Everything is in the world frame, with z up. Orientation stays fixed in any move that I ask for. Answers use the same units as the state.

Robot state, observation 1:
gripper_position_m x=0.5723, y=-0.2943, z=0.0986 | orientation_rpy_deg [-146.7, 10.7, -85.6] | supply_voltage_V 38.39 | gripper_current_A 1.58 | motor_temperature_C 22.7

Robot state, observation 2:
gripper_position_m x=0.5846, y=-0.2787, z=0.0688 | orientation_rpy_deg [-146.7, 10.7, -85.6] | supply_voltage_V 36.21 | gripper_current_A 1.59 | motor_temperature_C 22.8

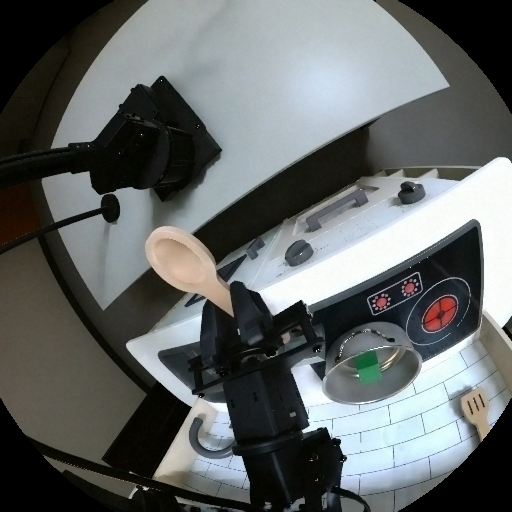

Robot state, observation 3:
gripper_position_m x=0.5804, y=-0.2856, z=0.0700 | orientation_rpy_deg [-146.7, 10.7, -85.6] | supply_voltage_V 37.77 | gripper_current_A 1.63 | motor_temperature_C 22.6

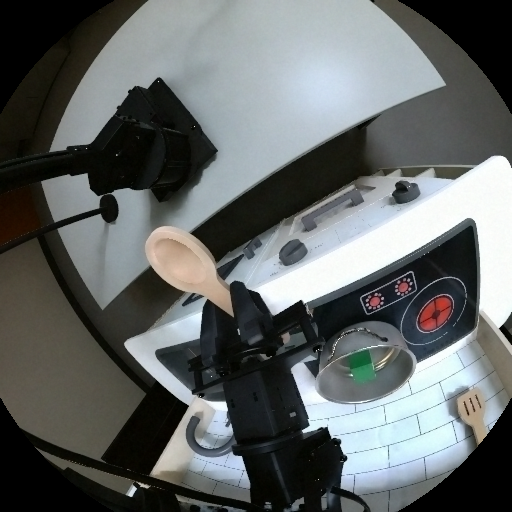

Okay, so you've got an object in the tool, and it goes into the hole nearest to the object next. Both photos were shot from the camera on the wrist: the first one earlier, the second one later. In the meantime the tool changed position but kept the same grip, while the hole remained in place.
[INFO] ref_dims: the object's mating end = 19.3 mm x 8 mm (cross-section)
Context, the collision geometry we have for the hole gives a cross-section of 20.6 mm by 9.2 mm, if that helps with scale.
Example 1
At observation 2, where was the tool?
x=0.5846, y=-0.2787, z=0.0688

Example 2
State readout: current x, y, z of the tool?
x=0.5804, y=-0.2856, z=0.0700

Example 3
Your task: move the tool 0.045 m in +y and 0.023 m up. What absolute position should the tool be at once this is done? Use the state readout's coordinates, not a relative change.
x=0.5804, y=-0.2406, z=0.0930
